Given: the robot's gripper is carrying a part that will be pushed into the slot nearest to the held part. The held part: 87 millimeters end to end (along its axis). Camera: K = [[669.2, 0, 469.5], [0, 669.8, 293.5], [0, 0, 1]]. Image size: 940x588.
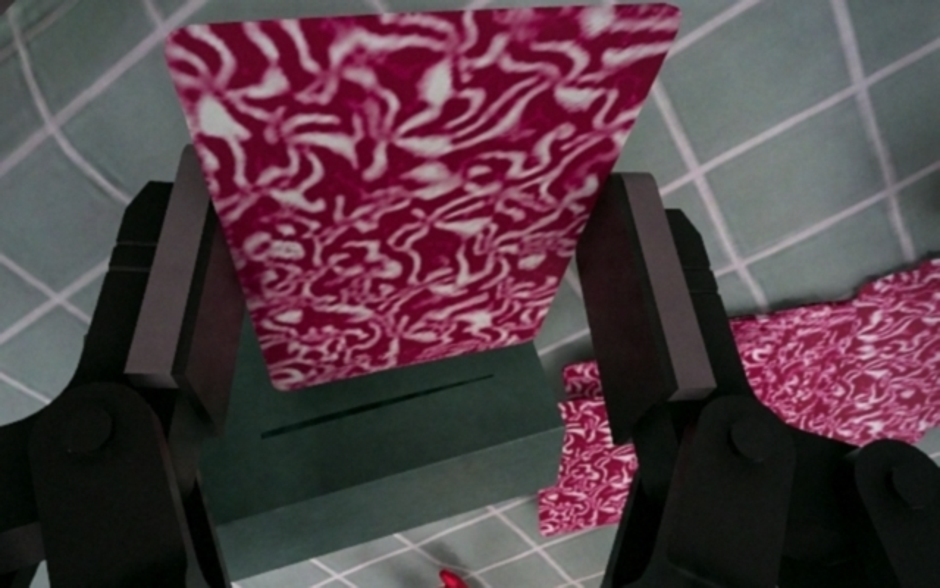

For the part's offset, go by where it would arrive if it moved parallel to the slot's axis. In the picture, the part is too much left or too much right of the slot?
Too much right
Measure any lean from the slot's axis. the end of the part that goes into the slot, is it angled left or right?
left
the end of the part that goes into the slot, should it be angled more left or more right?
right
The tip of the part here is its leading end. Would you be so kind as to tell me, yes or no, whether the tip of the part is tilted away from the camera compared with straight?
Yes
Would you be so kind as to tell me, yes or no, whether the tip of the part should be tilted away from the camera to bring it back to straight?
No
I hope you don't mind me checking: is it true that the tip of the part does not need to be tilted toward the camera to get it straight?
No
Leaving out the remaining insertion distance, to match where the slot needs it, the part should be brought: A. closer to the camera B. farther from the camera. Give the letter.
B
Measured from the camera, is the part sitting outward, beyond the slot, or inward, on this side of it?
Inward
